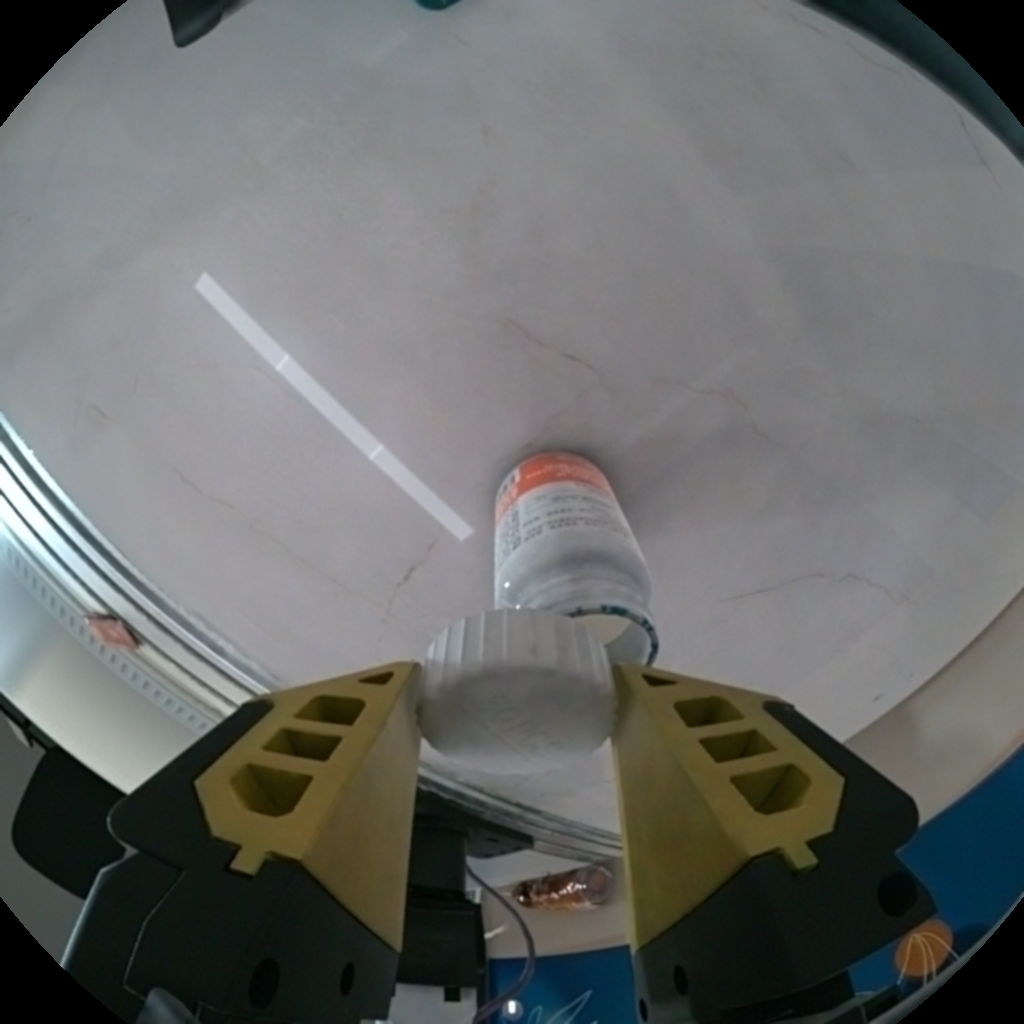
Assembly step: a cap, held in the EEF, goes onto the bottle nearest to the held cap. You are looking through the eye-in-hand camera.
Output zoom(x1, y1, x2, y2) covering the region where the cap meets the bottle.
zoom(380, 500, 810, 930)
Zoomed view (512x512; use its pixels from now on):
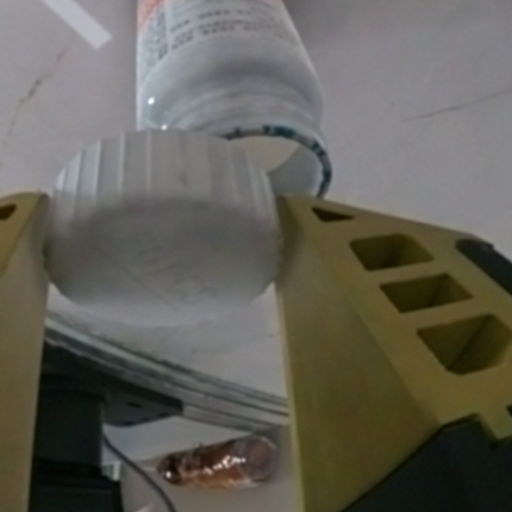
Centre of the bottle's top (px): [247, 192]
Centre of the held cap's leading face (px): [162, 209]
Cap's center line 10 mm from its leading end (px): [163, 250]
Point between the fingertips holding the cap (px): [162, 210]
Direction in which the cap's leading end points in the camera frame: [-0.01, -0.47, 0.88]
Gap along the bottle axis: 4 mm
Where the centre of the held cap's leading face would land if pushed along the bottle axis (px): [161, 192]
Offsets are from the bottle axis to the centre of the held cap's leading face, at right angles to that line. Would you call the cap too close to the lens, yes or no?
Yes
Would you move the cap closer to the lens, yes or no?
No
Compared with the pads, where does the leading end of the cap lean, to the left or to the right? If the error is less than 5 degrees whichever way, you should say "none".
none
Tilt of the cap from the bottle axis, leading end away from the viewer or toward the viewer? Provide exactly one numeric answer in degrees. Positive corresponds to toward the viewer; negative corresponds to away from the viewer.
-2
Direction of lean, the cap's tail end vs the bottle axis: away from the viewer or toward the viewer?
Toward
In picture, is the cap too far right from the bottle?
No
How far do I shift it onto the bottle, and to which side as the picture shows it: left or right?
17 mm to the right
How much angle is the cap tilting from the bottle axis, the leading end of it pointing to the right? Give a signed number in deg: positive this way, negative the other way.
1
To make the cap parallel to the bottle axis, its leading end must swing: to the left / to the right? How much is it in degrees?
Left, 1 degree
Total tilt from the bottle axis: 2 degrees
